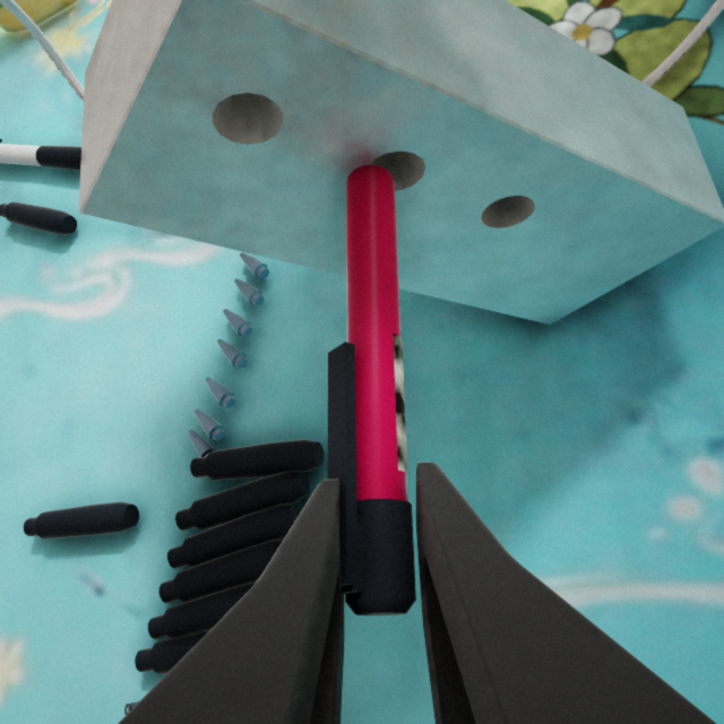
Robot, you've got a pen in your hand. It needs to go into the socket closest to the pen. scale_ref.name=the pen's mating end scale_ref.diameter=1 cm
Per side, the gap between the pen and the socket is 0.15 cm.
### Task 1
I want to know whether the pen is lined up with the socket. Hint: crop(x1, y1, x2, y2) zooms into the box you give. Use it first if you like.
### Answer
crop(240, 110, 470, 340)
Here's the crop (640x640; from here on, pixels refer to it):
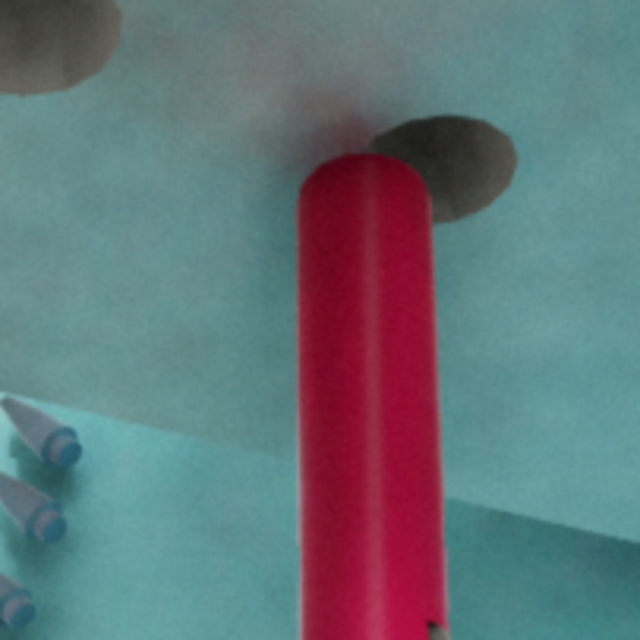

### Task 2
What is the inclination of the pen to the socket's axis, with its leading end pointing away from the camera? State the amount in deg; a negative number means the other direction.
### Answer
1.1

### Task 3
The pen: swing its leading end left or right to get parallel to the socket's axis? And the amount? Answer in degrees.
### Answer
6.1 deg left

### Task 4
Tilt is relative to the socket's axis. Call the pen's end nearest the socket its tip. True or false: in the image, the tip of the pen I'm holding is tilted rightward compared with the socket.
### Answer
True

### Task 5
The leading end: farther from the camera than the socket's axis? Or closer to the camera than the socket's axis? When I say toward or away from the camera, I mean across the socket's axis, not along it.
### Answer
Closer
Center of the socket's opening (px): [433, 173]
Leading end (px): [363, 193]
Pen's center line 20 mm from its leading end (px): [368, 425]
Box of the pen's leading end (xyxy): [296, 149, 429, 234]
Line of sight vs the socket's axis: 52.2 deg
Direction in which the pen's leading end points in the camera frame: [-0.02, -0.92, 0.40]
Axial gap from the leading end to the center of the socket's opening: 2 mm
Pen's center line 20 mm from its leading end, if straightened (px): [399, 424]
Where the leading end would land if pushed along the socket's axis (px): [359, 168]
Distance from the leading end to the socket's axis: 6 mm
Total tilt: 6.2 deg
